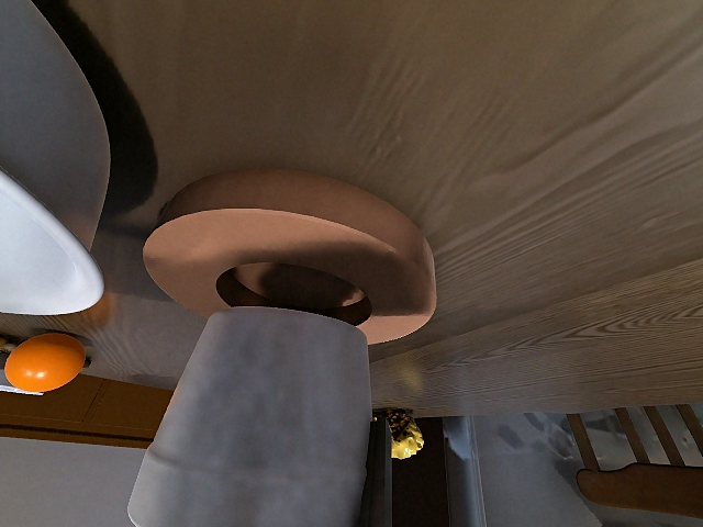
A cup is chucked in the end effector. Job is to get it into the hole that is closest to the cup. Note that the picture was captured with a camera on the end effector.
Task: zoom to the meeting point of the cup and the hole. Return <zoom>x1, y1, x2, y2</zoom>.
<zoom>150, 137, 540, 527</zoom>
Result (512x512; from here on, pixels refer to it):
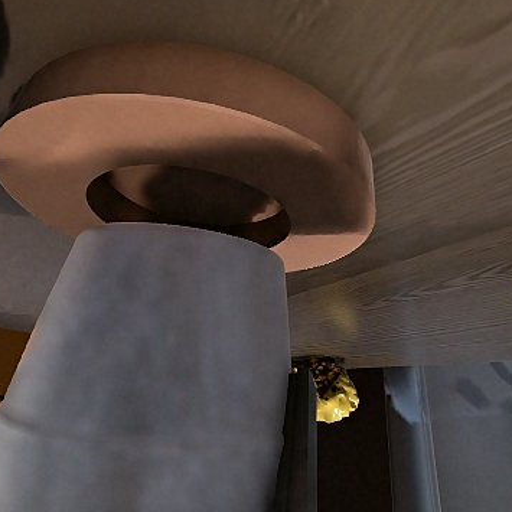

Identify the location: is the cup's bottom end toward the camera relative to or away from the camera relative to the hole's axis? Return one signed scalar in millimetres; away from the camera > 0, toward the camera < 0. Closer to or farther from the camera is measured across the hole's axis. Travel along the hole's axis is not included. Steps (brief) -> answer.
Leading end at [185, 248], hole at [190, 219]
Gap along the axis ≈ 13.3 mm
Pushed straight in, it lands at [192, 215]
Its miss has a component of 4.7 px toward the camera
Scale that way ≈ 1.06 px/mm
Offset = 4.7 / 1.06 = 4.4 mm
So: -4.4

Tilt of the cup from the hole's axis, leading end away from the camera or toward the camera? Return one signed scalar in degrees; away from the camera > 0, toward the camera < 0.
-8
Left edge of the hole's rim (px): [86, 200]
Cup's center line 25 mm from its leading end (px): [172, 324]
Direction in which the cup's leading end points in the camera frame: [0.10, -0.91, 0.41]
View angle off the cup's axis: 79°
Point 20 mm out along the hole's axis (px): [180, 270]
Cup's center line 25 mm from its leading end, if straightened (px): [170, 322]
